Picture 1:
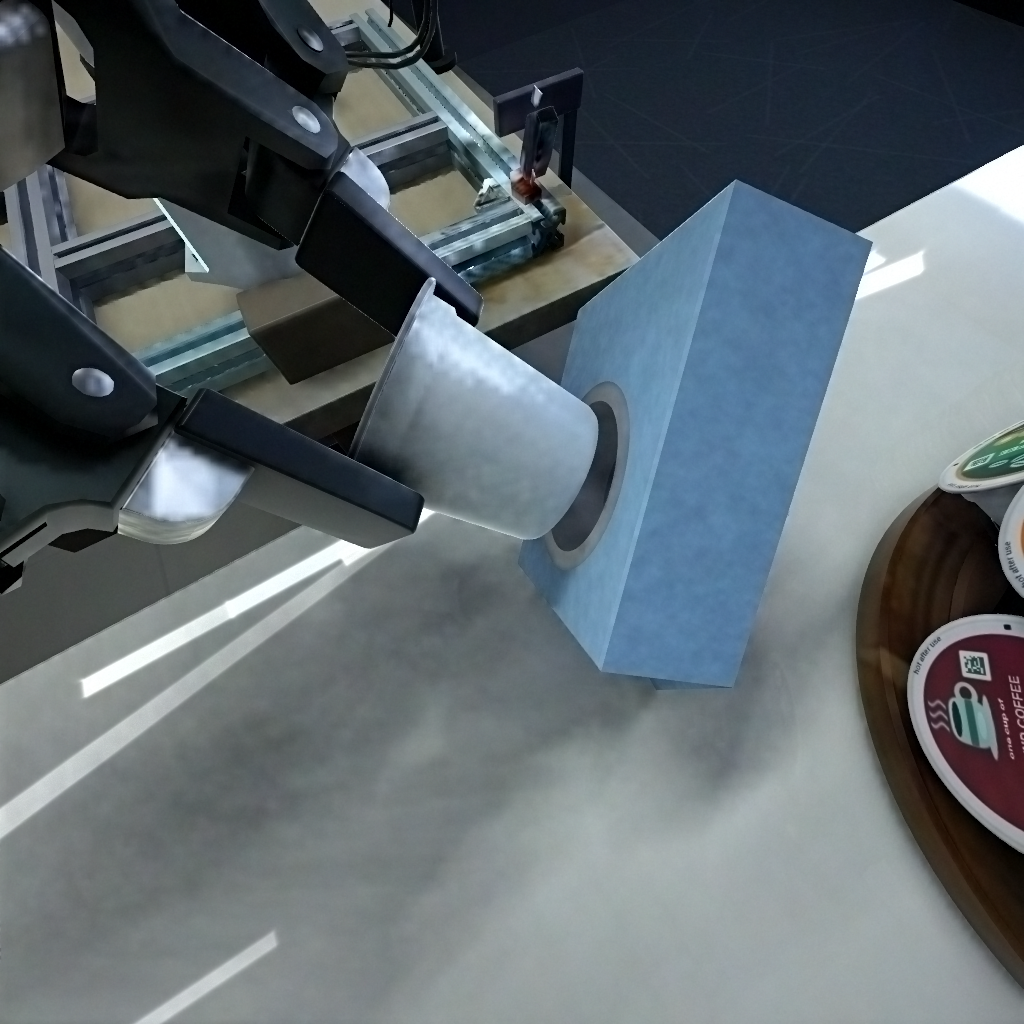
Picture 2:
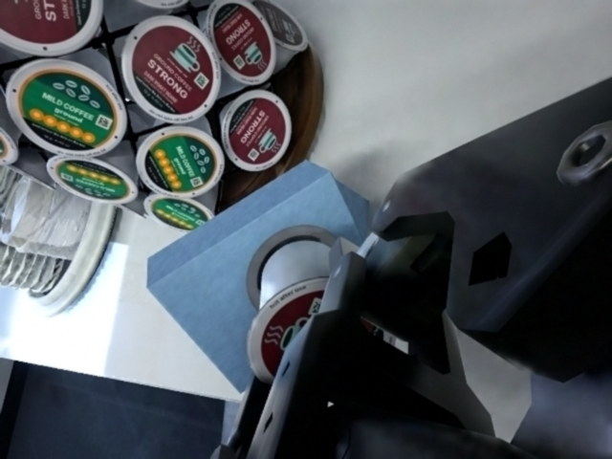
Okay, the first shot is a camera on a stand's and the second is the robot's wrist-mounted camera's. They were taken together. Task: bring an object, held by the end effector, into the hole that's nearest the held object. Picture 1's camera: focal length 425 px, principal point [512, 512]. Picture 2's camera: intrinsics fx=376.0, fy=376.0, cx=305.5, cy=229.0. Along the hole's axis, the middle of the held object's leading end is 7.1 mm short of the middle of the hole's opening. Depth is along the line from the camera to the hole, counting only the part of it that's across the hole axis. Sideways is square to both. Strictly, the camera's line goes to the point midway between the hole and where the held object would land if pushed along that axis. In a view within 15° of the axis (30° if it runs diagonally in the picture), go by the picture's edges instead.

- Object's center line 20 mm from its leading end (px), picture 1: [484, 439]
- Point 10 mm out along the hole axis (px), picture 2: [307, 286]
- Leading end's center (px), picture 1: [556, 474]
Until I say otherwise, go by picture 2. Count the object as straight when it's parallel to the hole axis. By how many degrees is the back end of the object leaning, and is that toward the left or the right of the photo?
11°, toward the left.
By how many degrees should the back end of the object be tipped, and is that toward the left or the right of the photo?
11°, toward the right.
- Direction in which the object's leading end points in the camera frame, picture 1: [0.87, 0.38, 0.30]
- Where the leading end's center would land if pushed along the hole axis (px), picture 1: [582, 480]
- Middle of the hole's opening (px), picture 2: [299, 276]
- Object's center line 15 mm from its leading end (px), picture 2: [308, 295]
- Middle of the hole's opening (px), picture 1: [578, 476]
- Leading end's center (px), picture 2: [303, 277]
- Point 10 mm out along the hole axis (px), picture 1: [542, 468]
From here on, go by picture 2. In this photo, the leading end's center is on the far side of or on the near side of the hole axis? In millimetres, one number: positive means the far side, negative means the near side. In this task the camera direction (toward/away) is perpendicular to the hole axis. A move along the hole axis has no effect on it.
-3.1
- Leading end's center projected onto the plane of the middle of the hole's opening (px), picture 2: [297, 270]
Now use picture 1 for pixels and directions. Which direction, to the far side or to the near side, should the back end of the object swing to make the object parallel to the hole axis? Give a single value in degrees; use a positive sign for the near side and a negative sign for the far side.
-3
